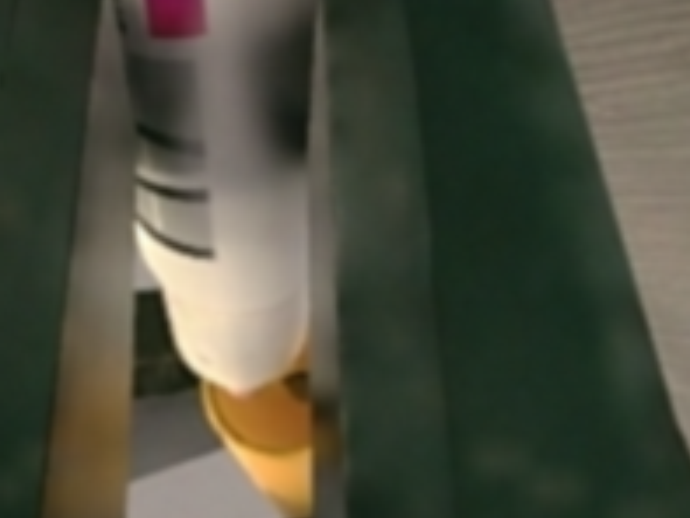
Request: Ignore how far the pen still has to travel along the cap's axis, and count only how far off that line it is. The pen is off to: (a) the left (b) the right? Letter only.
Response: a
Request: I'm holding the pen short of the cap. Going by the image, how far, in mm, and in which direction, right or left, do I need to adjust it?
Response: 2.3 mm, right
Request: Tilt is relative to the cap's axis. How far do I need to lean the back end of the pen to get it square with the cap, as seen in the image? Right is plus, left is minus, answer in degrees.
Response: -7.5°
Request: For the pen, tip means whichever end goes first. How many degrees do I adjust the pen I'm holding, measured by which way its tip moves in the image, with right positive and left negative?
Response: 7.5°
